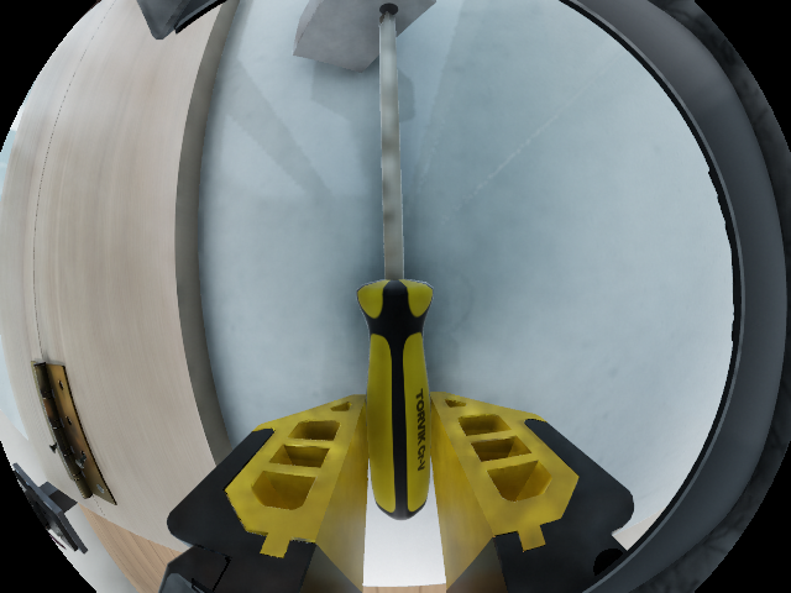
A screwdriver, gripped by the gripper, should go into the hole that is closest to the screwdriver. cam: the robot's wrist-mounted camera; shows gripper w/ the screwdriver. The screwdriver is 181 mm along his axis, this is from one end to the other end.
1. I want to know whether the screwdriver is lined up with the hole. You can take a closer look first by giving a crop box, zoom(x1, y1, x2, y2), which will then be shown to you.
zoom(320, 0, 450, 130)
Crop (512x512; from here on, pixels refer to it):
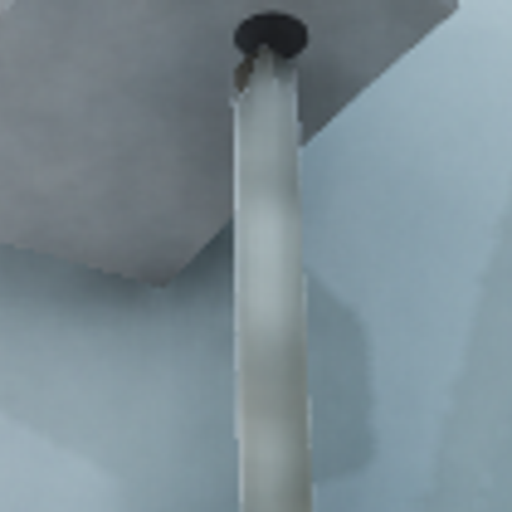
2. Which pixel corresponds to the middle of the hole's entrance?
(271, 37)
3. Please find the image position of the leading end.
(263, 51)
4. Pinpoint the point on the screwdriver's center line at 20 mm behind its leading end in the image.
(267, 208)
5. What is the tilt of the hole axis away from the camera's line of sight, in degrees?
36 degrees
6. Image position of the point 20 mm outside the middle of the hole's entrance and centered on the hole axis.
(275, 173)
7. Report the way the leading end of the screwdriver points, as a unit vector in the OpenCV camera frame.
[-0.03, -0.99, -0.16]
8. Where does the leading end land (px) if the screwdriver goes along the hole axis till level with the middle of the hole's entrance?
(263, 38)
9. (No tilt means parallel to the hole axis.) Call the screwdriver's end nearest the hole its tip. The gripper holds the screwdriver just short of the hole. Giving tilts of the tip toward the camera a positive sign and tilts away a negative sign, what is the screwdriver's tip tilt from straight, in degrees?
+6°
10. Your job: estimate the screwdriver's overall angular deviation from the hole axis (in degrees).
6 degrees
